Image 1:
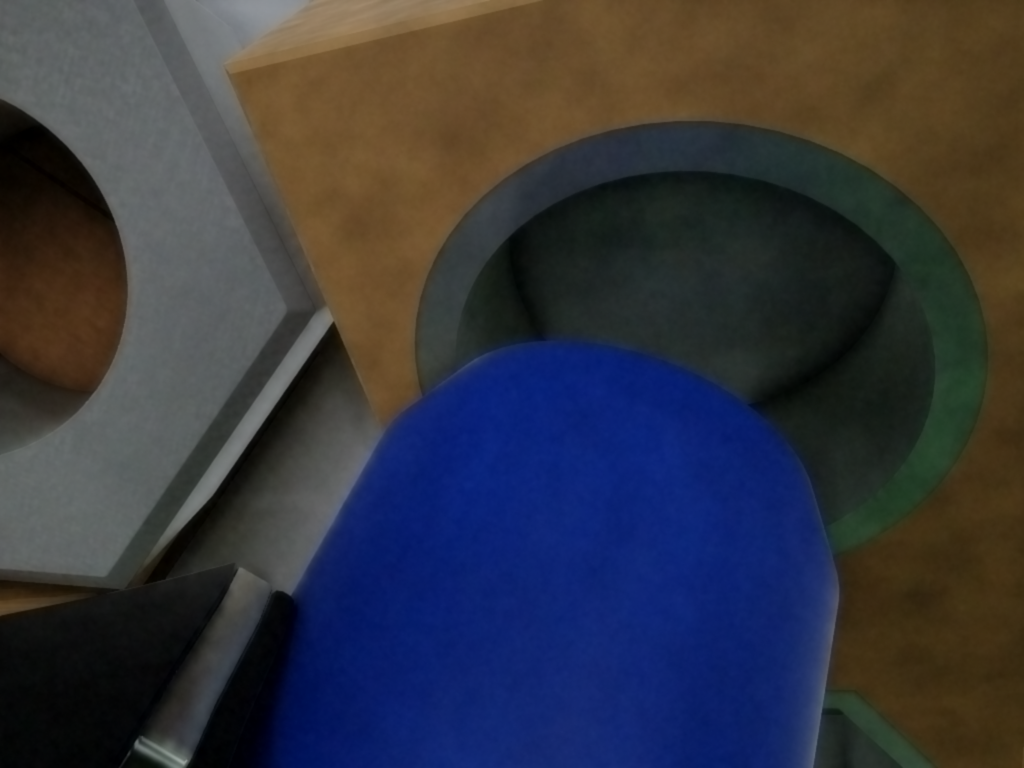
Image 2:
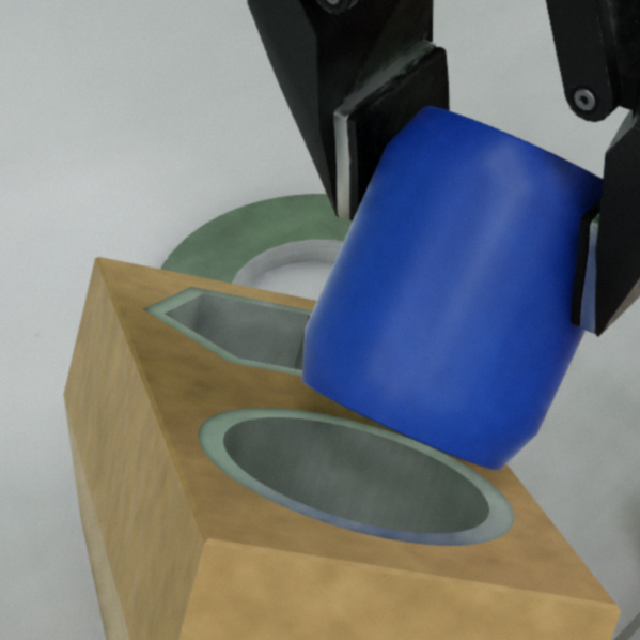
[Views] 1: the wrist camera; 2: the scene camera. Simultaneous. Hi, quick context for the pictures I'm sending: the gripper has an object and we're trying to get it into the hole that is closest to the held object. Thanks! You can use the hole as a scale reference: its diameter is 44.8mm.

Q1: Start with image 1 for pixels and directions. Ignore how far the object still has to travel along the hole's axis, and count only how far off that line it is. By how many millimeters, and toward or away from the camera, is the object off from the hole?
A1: 4.8 mm away from the camera.
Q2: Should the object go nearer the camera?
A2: Yes
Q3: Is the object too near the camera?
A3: No
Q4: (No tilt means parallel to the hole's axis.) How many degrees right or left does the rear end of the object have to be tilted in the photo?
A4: 9° right.
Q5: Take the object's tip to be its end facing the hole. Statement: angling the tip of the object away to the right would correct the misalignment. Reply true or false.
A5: false
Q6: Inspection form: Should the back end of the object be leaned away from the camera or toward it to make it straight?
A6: The back end should be leaned 13° toward the camera.
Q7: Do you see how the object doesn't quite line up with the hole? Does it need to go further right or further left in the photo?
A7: It needs to go further right.
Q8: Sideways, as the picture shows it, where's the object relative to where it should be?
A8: Too far left
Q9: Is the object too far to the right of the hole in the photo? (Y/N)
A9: N
